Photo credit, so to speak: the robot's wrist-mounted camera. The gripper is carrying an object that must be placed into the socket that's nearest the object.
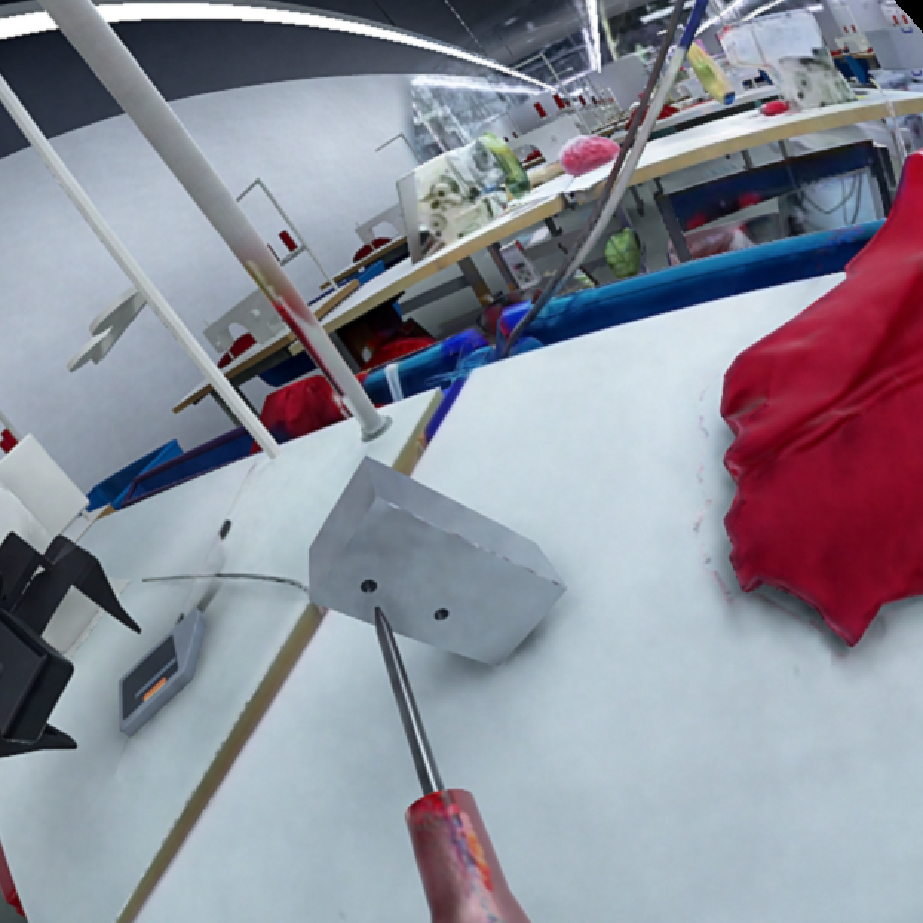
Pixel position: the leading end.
(377, 608)

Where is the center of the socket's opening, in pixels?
(368, 586)

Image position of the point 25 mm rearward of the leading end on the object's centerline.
(392, 658)

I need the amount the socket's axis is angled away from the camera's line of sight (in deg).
38

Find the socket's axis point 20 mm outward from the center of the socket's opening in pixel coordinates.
(376, 627)

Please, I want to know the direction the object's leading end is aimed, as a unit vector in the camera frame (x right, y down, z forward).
[-0.17, -0.38, 0.91]

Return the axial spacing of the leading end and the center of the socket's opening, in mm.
2.2

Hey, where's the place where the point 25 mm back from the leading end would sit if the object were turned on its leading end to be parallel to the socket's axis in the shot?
(387, 663)

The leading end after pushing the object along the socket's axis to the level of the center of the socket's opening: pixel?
(376, 604)

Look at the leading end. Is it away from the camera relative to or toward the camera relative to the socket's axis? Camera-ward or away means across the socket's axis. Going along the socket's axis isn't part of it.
Away

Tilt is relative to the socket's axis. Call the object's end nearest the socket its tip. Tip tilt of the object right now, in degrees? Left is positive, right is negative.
+3°

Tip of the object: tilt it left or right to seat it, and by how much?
Right by 3°

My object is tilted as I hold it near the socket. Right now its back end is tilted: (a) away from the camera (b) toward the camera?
b

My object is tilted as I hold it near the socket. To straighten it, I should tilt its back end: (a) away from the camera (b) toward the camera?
a
